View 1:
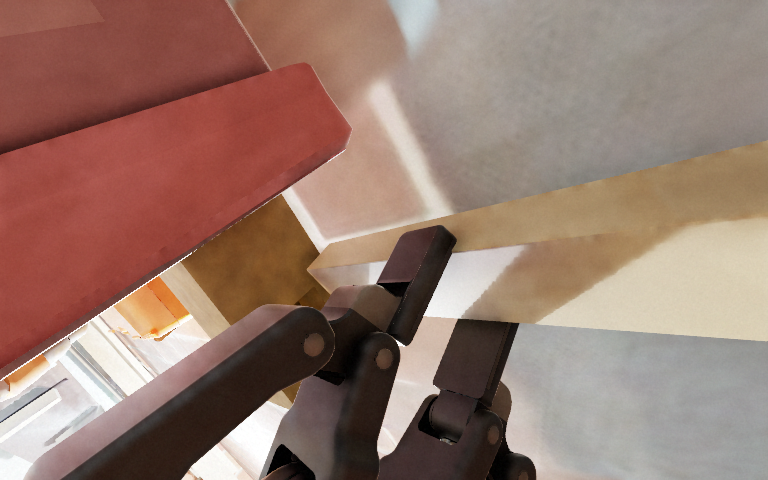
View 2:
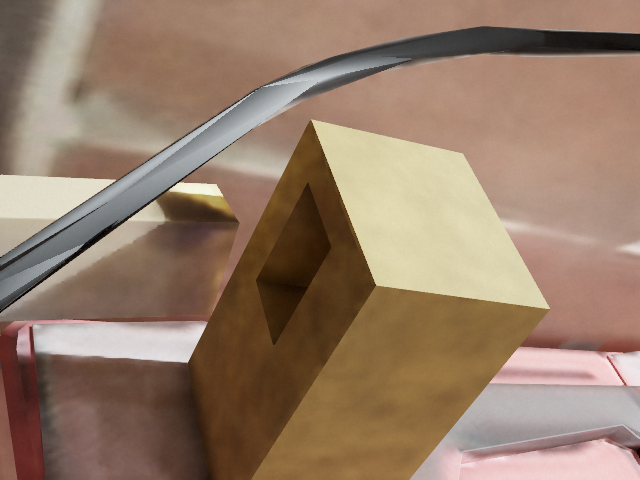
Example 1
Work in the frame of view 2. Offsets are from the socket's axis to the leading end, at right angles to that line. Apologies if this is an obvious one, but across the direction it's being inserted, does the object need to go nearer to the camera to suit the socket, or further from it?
nearer
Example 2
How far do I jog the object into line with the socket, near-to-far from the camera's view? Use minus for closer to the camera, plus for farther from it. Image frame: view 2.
-28.1 mm
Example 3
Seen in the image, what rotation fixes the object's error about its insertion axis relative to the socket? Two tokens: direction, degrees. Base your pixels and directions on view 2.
clockwise 9
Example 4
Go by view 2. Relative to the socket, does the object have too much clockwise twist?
No.
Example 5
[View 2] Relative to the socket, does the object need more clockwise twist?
Yes.
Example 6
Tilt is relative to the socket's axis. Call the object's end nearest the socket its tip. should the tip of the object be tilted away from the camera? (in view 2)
no
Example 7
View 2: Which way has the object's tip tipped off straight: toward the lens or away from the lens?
Away from the lens, by 3°.
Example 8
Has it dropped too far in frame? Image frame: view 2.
No
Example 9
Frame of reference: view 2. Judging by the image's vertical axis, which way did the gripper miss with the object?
Up
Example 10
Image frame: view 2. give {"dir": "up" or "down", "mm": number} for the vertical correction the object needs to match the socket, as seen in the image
{"dir": "down", "mm": 1.0}
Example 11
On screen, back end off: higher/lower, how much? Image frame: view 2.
Lower, 7°
